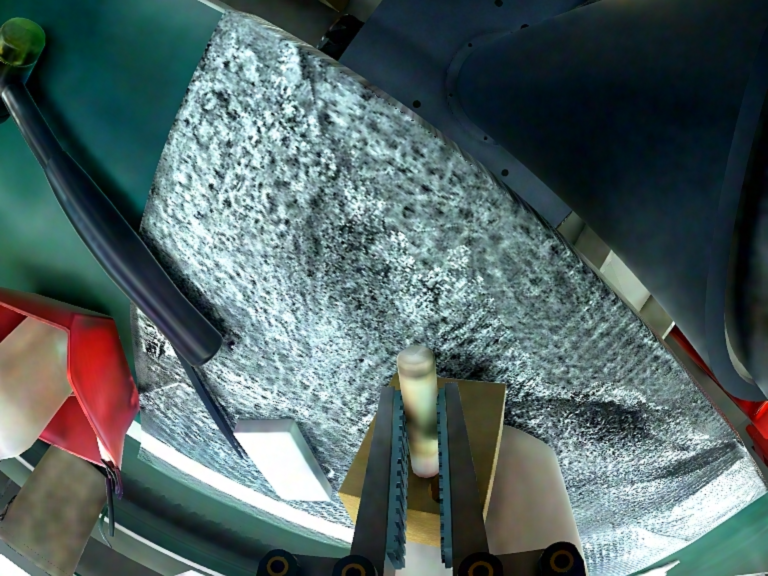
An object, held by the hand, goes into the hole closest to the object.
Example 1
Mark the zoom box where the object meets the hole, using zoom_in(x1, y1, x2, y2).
zoom_in(360, 360, 520, 520)
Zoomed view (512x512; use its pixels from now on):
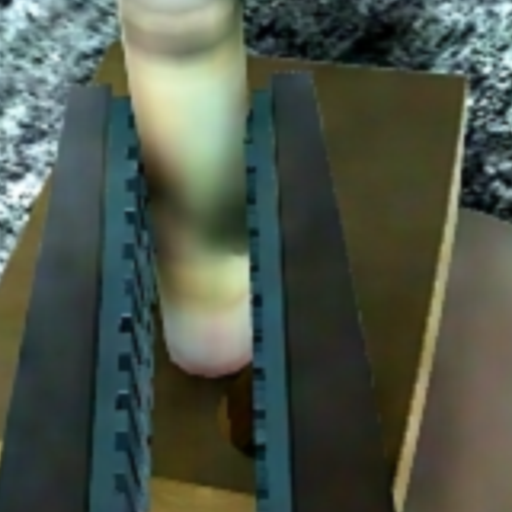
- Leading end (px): [214, 344]
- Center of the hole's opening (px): [275, 411]
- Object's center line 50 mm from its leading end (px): [186, 69]
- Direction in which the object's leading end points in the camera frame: [0.13, 0.89, 0.44]

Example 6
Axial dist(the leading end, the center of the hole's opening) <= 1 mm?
Yes
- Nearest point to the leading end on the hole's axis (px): [275, 409]
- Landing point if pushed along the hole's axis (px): [214, 346]

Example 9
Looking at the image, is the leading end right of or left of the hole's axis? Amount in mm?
Left, 7.0 mm

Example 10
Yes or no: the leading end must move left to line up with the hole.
No

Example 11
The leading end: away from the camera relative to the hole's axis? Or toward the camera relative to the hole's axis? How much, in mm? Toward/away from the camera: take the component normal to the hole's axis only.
Away, 11.5 mm

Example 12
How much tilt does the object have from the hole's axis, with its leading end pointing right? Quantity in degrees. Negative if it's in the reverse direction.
-1.3

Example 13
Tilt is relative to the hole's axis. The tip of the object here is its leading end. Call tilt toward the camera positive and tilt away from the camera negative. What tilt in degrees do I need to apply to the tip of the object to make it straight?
-3.8°

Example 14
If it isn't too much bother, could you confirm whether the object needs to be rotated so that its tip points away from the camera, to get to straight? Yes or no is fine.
Yes
